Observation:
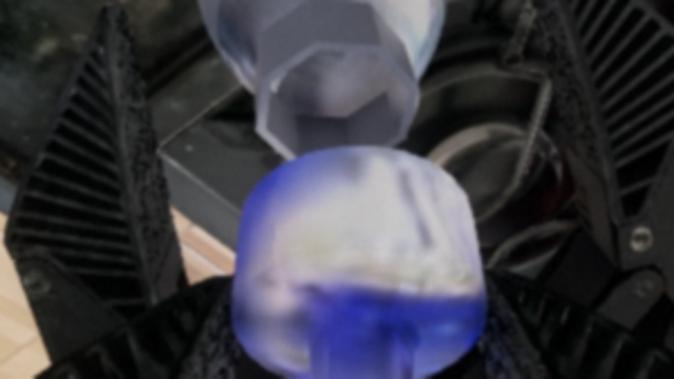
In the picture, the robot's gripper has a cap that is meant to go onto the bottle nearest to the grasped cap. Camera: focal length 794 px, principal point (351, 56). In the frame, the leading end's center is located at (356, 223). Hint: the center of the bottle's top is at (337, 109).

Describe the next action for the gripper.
Swing the cap's tail end 6.3 degrees right and 5.2 degrees closer to the camera, pivoting on its leading end. Move the cap 4 mm closer to the camera. Then push it straight on.
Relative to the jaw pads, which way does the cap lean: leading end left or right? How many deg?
0.3 degrees left
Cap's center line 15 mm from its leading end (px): (359, 328)
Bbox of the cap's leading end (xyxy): [239, 142, 471, 291]
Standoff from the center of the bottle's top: 19 mm
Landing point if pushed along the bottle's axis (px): (339, 130)
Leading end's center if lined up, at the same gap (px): (353, 201)
